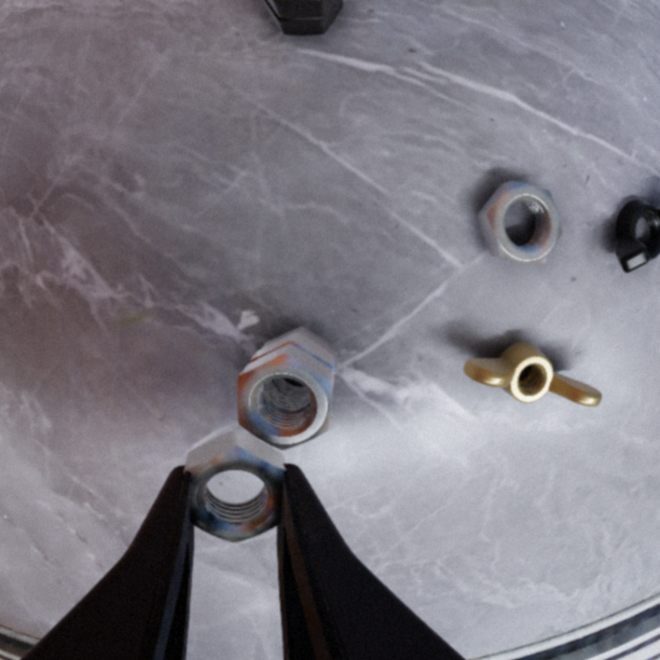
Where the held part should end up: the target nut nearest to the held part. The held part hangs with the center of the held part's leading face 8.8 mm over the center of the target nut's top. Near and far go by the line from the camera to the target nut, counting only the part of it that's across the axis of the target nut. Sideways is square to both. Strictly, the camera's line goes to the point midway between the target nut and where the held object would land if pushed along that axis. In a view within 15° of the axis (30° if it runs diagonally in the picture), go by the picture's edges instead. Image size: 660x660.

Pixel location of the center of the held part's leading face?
(235, 475)
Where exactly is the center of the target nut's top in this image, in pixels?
(281, 406)
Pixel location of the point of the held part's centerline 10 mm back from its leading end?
(235, 495)
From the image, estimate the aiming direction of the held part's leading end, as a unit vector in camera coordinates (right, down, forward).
[-0.03, -0.02, 1.00]
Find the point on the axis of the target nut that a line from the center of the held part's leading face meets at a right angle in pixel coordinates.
(275, 421)
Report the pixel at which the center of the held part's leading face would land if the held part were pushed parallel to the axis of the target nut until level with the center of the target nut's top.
(243, 459)
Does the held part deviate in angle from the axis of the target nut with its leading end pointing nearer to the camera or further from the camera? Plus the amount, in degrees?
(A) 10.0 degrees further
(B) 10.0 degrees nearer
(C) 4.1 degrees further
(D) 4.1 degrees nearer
A
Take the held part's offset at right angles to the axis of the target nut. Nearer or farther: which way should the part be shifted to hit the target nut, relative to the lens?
Nearer
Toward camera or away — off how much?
18.8 mm away from the camera.
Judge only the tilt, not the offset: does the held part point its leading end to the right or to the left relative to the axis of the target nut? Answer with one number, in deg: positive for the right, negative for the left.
-12.7
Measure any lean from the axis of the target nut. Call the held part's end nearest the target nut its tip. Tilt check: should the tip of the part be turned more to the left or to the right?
right
